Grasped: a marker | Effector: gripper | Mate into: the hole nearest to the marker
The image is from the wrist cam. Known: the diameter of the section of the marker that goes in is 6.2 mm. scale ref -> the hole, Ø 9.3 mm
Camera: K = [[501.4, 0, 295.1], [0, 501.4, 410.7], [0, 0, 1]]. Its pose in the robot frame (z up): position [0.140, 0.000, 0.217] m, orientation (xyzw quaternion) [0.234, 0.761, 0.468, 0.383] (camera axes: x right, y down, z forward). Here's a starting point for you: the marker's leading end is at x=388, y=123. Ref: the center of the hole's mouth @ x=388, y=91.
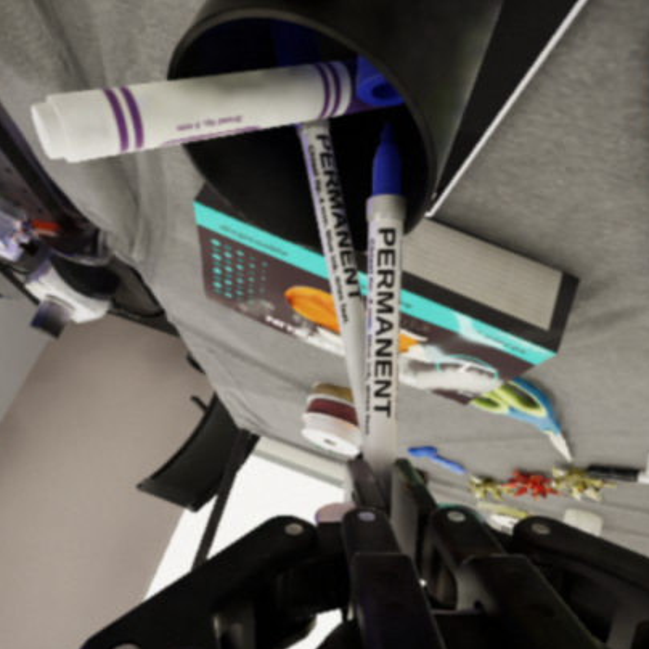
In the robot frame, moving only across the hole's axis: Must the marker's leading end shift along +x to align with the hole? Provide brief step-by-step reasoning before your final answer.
Move right ≈ -0.3 mm, along [-0.72, 0.63, -0.29]
Move farther from the camera ≈ -3.2 mm, along [0.69, 0.59, -0.42]
x: -0.3 × -0.72 + -3.2 × 0.69 = -2.0 mm
=> no
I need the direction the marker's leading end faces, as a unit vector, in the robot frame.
[-0.08, -0.50, -0.86]
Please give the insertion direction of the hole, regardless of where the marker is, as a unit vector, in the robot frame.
[-0.10, -0.50, -0.86]
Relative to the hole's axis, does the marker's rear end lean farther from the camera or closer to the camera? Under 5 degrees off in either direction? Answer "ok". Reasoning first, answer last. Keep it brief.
If it were straight, the marker would be seen about 67° from end-on
It's seen about 66° from end-on
Its rear end leans 67 - 66 = 1° closer to the camera, so its leading end points farther from the camera
=> ok
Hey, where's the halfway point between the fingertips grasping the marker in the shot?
x=376, y=485
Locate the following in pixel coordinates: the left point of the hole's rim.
x=372, y=92
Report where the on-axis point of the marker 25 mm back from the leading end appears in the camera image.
x=385, y=207
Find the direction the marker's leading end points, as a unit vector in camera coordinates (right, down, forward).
[0.01, -1.00, -0.10]
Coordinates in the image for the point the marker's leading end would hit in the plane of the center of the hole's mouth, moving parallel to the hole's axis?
x=388, y=96
